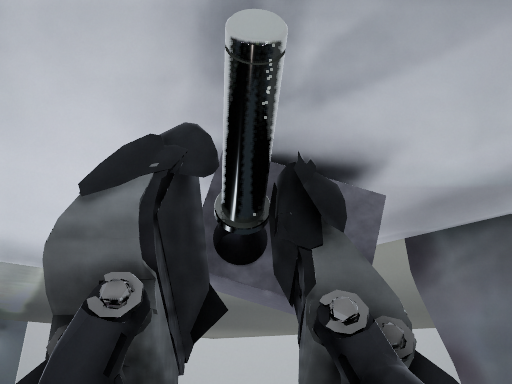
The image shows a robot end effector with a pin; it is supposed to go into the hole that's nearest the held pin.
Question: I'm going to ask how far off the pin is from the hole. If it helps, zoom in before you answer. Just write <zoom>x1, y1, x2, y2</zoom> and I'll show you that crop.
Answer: <zoom>150, 40, 420, 310</zoom>
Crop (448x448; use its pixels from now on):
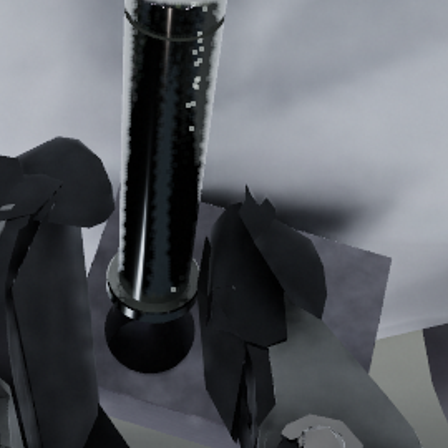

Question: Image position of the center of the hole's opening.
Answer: (150, 329)

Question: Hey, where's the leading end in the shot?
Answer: (153, 286)

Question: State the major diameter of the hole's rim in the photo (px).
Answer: 90 px

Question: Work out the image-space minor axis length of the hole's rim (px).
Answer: 87 px

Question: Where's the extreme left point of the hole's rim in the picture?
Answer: (105, 322)

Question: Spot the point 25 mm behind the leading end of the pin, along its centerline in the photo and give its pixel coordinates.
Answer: (161, 181)

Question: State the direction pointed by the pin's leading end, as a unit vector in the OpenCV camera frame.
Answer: [-0.07, 0.64, 0.77]

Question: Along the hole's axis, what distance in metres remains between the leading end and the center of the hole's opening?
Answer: 0.027 m

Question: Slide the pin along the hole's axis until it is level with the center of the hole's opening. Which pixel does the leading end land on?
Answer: (147, 328)

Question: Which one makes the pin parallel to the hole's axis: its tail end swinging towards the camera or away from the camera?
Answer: Towards

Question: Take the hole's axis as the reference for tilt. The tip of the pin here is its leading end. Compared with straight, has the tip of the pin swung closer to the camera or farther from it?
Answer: closer

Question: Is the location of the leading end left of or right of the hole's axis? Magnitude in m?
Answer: Left, 0.001 m
